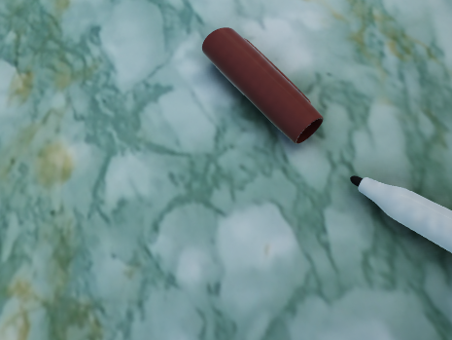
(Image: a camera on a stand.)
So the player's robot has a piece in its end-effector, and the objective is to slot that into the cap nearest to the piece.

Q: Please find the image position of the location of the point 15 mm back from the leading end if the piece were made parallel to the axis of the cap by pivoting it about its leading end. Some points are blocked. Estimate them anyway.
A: [393, 220]
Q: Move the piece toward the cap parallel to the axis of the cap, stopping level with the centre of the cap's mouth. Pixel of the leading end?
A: [308, 135]
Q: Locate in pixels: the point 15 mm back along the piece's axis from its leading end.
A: [404, 206]
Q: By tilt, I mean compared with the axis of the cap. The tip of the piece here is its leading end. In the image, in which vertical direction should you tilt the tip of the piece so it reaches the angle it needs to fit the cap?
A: Up
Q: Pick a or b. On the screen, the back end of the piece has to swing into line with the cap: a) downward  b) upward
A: a
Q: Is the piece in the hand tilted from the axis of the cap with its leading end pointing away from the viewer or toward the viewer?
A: away
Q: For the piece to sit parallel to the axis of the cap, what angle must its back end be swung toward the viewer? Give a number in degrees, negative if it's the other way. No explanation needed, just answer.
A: -9
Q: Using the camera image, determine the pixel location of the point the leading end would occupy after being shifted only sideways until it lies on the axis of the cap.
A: [352, 173]
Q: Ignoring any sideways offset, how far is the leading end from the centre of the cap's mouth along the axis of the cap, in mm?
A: 16 mm
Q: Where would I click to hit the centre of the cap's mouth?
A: [309, 130]
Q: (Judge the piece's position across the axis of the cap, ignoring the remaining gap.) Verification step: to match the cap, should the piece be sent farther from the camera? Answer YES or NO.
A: NO
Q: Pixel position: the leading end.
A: [350, 177]
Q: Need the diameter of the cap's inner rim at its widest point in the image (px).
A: 34 px
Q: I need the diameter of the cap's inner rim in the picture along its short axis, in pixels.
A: 9 px
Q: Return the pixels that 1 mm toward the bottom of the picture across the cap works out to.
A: 3.7
